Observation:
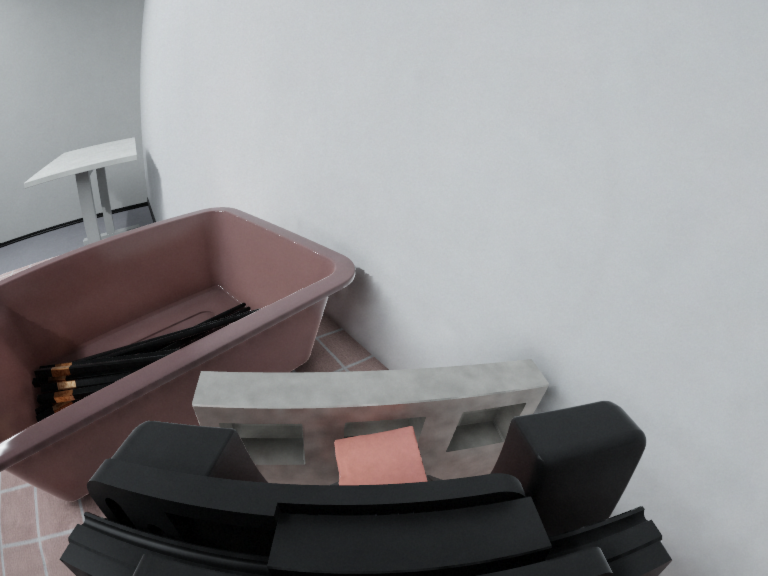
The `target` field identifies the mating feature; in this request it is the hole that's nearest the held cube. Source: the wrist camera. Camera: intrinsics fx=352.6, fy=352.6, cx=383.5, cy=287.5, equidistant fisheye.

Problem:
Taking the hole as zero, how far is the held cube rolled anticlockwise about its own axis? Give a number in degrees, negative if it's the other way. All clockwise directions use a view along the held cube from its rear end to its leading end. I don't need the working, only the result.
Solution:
13
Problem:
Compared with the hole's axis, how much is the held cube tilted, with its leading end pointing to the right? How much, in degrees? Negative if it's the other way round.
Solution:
1
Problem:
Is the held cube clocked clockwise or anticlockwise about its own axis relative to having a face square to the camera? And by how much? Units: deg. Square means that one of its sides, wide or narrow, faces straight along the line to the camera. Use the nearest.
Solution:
1° anticlockwise
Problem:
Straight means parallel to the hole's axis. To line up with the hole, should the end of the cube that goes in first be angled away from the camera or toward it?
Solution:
away
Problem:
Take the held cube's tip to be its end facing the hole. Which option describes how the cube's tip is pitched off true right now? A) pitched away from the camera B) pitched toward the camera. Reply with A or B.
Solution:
B
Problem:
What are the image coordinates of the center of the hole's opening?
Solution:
(382, 441)
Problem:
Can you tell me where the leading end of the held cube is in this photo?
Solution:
(376, 448)
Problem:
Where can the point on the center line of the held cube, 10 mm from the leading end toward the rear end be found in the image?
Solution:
(380, 467)
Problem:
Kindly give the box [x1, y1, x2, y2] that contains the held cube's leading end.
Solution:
[333, 424, 413, 468]
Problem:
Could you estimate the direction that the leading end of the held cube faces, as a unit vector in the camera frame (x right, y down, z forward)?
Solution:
[-0.17, -0.58, 0.80]
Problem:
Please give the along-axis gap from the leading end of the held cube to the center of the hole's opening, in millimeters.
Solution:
3.3
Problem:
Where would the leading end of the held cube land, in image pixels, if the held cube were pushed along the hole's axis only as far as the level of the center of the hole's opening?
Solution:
(375, 442)
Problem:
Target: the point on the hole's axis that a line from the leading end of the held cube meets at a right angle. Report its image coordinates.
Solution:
(383, 447)
